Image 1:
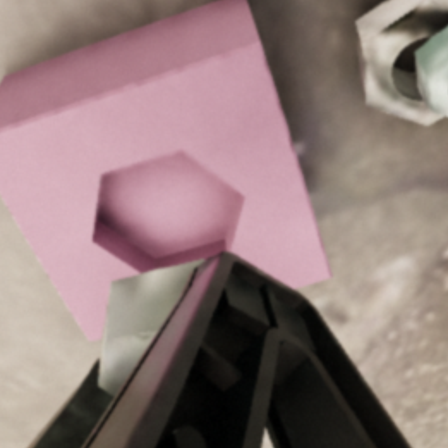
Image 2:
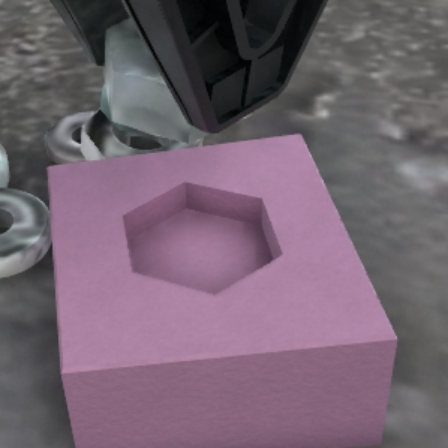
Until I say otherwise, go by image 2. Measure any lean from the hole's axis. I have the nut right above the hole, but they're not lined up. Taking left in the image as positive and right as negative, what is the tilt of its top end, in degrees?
-7°
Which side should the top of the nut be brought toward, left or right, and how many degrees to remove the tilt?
Left, 7°
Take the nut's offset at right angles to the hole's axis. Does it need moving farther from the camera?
No.
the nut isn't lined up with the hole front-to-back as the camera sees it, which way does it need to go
forward, toward the camera
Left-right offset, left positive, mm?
2.5 mm
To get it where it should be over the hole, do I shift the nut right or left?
right
